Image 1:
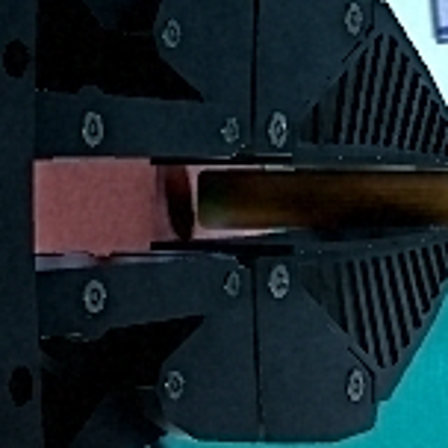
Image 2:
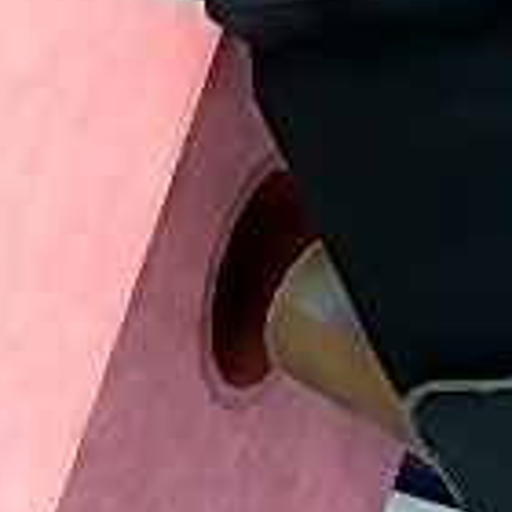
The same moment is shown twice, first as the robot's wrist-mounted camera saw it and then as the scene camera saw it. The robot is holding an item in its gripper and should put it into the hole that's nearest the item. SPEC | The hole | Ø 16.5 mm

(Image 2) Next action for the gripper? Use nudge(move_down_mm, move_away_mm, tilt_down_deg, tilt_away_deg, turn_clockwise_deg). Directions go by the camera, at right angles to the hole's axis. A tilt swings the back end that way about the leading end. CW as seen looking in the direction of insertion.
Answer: nudge(-0.4, 0.6, -15, 3, 0)
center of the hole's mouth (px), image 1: [179, 198]
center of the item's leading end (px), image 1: [197, 199]
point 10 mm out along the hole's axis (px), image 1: [230, 190]
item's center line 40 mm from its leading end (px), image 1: [407, 198]
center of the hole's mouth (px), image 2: [268, 277]
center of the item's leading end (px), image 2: [305, 294]
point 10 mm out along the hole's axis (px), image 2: [394, 311]
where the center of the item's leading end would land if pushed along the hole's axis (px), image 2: [263, 282]
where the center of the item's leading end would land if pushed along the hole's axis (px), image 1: [180, 202]

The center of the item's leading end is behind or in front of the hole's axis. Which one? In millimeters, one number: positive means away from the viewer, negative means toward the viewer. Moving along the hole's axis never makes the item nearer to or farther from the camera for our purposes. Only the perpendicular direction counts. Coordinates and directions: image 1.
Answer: 0
